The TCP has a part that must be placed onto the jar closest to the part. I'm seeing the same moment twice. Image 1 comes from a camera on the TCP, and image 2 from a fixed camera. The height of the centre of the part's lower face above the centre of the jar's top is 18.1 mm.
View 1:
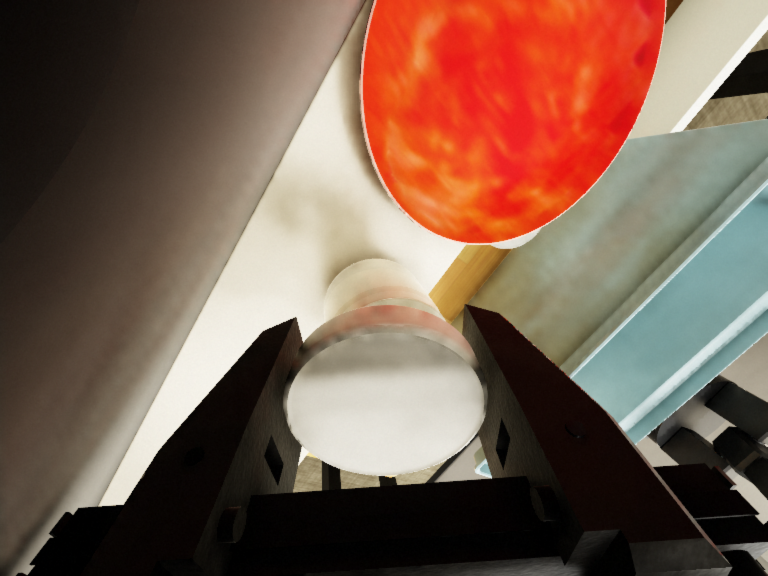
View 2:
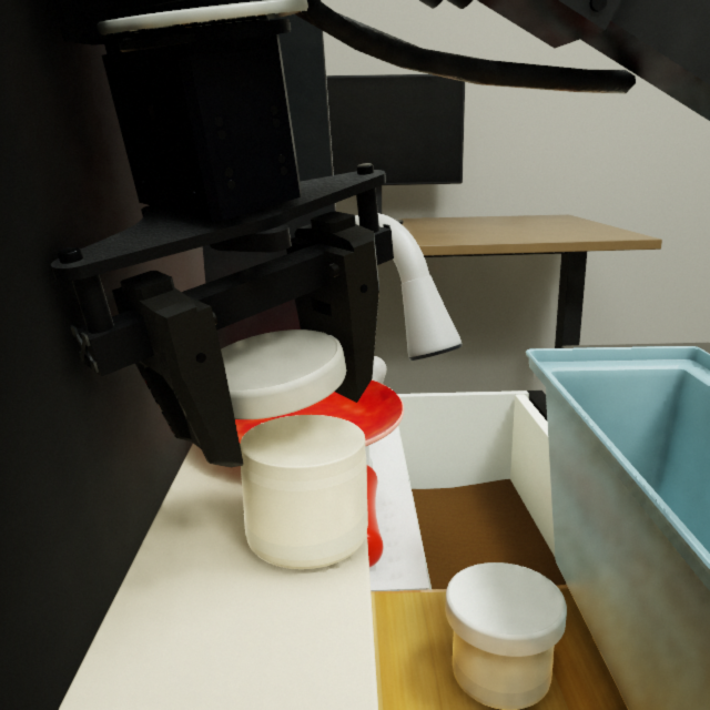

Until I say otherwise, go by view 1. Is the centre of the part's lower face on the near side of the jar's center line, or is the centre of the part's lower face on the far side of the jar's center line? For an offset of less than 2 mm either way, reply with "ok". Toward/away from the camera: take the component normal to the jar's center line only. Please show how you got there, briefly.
View 1: leading end at (385, 384), jar at (391, 354)
View 2: leading end at (274, 383), jar at (302, 438)
Let g be the gap along the axis, d the offset away from view 1's camera, and s the offset to the right in view 1
s ≈ -4.2 mm
In view 1 it looks 6.1 mm out along the axis: 0.64 g + 0.77 d + 0.03 s = 6.1
In view 2 it looks 17.3 mm out along the axis: 0.91 g - 0.29 d + 0.29 s = 17.3
Solving: g = 18.1 mm, d = -7.0 mm
Answer: near side
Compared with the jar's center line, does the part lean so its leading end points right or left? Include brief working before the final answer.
Leading end at (385, 384)
10 mm back along its center line: (386, 418)
If it were straight, that would be at (394, 417)
The difference has a component of 8.2 px left
At about 4.71 px/mm, that's 8.2 / 4.71 = 1.7 mm
Its tail end leans asin(1.7 / 10) = 10° that way, so its leading end points right
Answer: right
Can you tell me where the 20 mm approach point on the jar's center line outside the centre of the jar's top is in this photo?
(409, 404)
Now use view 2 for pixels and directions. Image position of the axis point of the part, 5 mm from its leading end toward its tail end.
(271, 368)
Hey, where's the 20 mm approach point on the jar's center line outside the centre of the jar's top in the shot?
(300, 377)
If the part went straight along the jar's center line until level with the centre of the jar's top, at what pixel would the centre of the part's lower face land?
(277, 436)
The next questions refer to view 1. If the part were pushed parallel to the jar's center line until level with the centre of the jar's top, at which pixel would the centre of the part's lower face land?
(372, 341)
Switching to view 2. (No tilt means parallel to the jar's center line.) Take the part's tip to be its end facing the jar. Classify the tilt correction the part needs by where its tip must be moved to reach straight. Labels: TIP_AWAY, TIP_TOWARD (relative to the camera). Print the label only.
TIP_TOWARD
